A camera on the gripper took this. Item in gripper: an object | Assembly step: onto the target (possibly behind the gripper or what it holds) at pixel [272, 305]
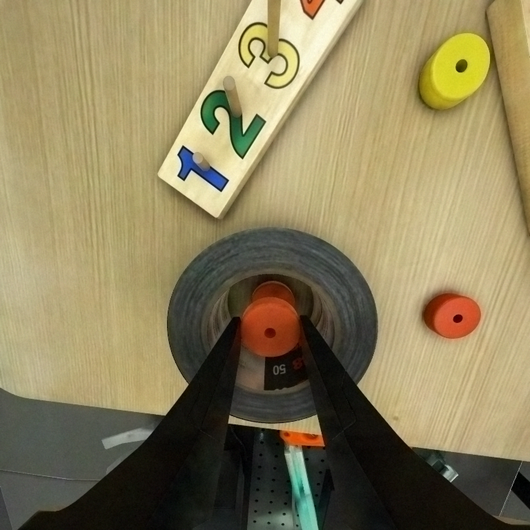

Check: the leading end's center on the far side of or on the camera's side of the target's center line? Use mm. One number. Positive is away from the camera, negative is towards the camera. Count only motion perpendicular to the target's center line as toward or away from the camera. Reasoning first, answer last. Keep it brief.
Leading end at [270, 322], target at [272, 305]
Gap along the axis ≈ 27.8 mm
Pushed straight on, it lands at [270, 305]
Its miss has a component of 0.3 px towards the camera
Scale that way ≈ 1.14 px/mm
Offset = 0.3 / 1.14 = 0.3 mm
Answer: -0.3
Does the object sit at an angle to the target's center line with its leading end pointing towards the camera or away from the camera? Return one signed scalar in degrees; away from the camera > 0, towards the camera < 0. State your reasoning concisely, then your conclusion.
Leading end at [270, 322]
10 mm back along its center line: [270, 332]
If it were straight, that would be at [270, 331]
The difference has a component of 0.8 px away from the camera
At about 1.54 px/mm, that's 0.8 / 1.54 = 0.5 mm
Its back end leans asin(0.5 / 10) = 3° that way, so its leading end points towards the camera
Answer: -3
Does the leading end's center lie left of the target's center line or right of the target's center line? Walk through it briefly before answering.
Leading end at [270, 322], target at [272, 305]
Gap along the axis ≈ 27.8 mm
Pushed straight on, it lands at [270, 305]
Its miss has a component of 2.6 px left
Scale that way ≈ 1.21 px/mm
Offset = 2.6 / 1.21 = 2.1 mm
Answer: Left
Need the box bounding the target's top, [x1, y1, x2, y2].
[250, 284, 294, 326]
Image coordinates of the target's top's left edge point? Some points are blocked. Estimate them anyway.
[250, 305]
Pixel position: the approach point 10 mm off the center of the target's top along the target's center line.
[272, 310]
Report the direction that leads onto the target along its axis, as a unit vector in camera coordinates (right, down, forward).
[0.03, -0.16, 0.99]
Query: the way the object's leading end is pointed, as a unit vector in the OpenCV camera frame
[0.03, -0.22, 0.98]
